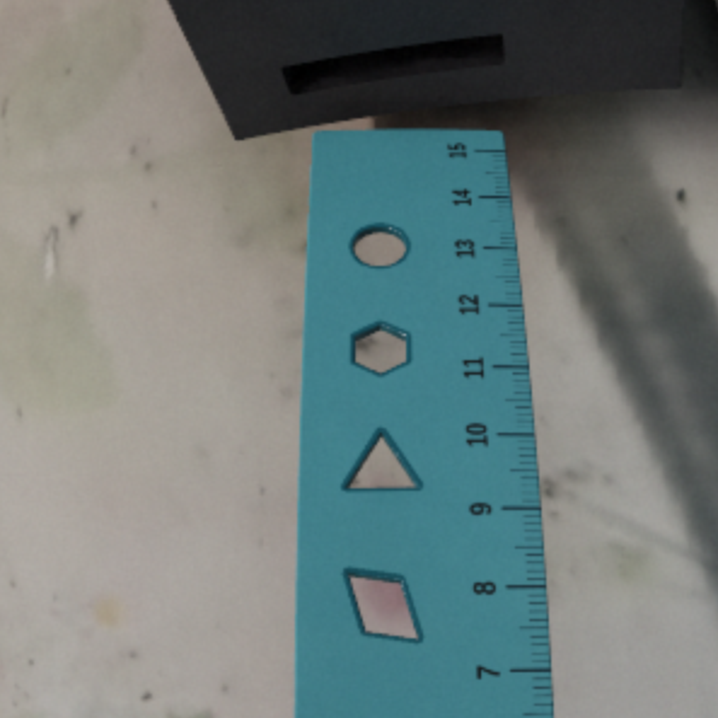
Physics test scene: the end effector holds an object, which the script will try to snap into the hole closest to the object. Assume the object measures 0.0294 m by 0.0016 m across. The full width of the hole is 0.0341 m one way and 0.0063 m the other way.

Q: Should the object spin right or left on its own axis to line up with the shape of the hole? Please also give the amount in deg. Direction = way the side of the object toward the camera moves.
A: 11° left
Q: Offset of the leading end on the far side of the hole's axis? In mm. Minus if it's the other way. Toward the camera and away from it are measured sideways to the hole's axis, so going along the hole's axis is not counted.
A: +8.2
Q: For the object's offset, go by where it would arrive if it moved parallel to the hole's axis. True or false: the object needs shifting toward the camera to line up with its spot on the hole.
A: True
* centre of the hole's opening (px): [393, 63]
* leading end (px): [408, 131]
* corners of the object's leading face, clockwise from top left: [312, 130], [503, 129], [502, 137], [313, 137]
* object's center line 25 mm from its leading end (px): [412, 251]
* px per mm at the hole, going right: 6.6
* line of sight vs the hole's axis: 39°
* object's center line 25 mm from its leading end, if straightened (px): [413, 251]
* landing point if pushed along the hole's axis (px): [406, 100]
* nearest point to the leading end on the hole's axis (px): [395, 94]
